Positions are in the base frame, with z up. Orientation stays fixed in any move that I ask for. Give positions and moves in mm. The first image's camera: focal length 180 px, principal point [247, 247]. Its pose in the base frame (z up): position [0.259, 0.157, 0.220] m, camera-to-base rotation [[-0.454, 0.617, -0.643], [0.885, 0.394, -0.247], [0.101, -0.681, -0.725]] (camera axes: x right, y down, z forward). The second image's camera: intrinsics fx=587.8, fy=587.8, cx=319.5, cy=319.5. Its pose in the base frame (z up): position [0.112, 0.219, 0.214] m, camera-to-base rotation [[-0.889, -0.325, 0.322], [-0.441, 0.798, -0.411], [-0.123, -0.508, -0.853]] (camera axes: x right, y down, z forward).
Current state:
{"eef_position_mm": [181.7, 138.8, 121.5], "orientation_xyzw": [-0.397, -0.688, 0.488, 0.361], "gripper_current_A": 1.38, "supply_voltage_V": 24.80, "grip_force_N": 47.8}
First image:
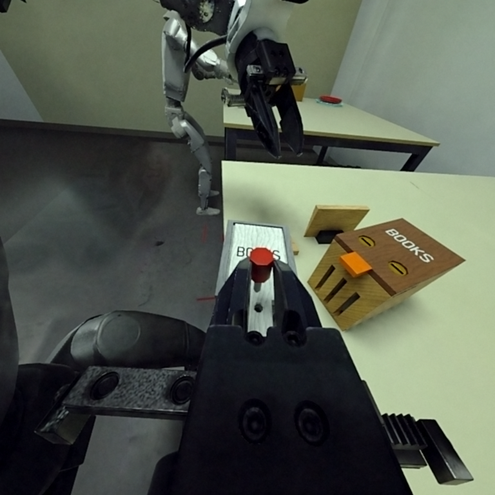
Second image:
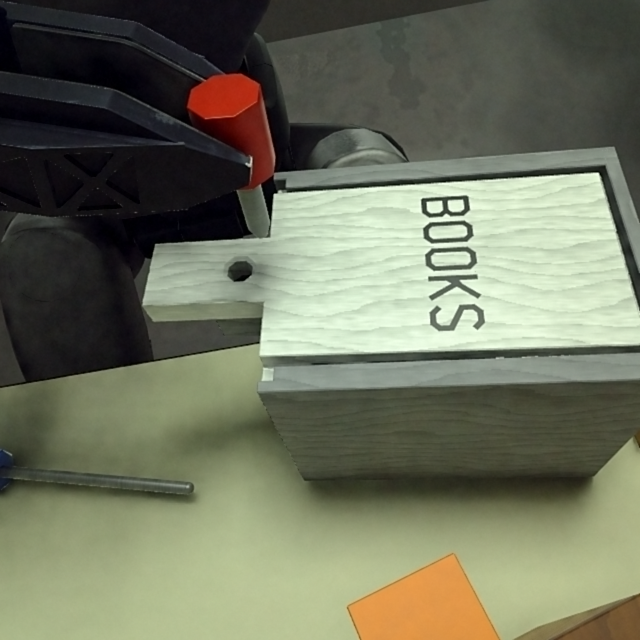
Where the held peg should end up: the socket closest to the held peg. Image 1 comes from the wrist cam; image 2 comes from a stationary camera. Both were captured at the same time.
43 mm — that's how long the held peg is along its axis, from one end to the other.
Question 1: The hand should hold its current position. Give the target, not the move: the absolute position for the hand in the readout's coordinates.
[181.7, 138.8, 121.5]

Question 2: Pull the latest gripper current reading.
1.38 A
